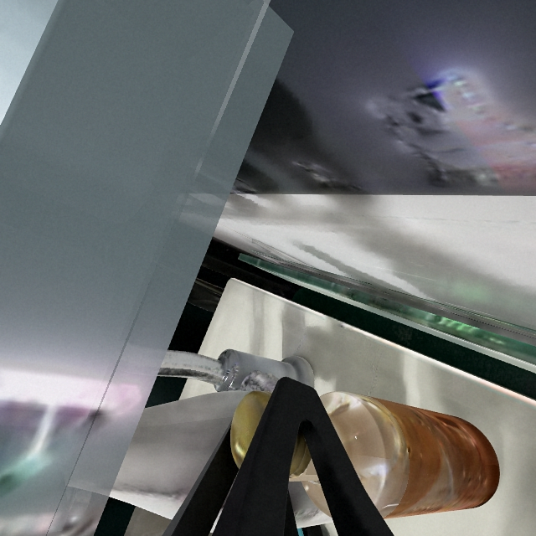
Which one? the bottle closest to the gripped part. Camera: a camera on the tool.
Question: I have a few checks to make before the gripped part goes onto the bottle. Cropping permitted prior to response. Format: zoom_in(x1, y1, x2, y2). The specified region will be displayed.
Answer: zoom_in(230, 350, 400, 520)
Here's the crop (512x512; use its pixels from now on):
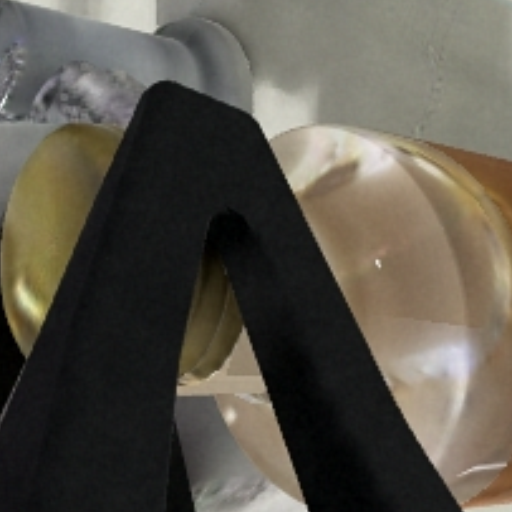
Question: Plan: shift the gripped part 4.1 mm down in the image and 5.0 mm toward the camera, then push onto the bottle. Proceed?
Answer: Not yet. That move goes the wrong way. Tilt the gripped part's rear end 4.6° toward the camera, pivoting on its leading end. Move the gripped part 4.1 mm down in the image and 5.0 mm away from the camera. Then push it straight on.
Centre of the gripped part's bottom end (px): [180, 255]
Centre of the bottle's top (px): [183, 294]
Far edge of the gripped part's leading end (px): [115, 252]
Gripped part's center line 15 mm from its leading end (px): [75, 246]
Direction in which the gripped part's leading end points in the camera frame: [0.81, 0.31, 0.50]
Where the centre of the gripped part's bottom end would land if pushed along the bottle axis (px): [213, 258]
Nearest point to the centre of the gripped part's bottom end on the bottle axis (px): [150, 292]
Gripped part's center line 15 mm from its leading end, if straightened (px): [81, 247]
